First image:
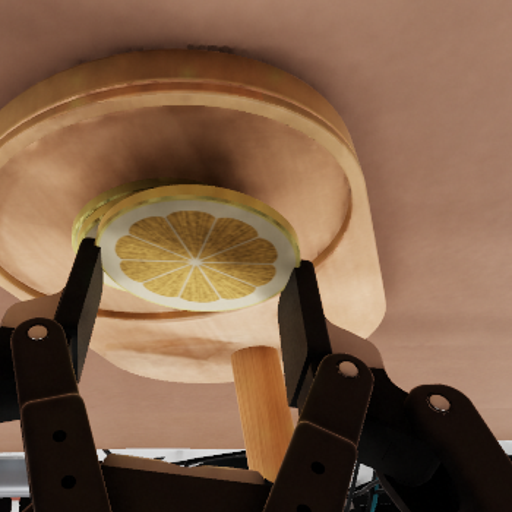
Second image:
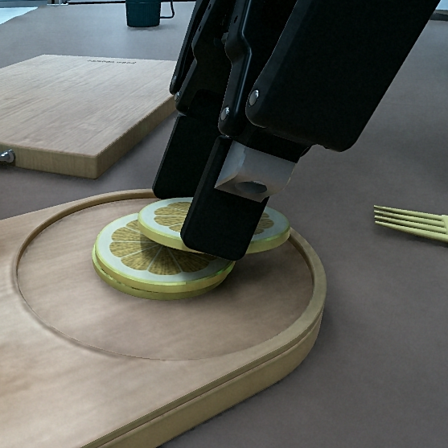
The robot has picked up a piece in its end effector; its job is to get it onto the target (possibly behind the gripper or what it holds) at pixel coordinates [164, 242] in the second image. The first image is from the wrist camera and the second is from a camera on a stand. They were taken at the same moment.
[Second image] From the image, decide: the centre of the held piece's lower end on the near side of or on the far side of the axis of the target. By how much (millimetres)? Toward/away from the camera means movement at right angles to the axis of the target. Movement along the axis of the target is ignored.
near side, 2.6 mm

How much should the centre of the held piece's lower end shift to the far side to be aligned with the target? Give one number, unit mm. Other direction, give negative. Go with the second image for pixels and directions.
+2.6

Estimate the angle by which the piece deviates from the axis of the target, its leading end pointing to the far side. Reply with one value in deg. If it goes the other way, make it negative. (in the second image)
-10
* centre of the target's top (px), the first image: (167, 253)
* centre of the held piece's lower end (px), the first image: (196, 250)
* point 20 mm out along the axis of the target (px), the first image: (172, 309)
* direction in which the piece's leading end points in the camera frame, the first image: [0.10, -0.81, 0.58]
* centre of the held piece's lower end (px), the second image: (211, 226)
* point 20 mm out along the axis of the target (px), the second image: (165, 198)
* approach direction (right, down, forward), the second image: [0.03, 0.90, 0.42]
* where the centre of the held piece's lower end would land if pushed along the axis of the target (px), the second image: (209, 248)
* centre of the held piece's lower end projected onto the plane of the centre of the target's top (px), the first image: (193, 221)
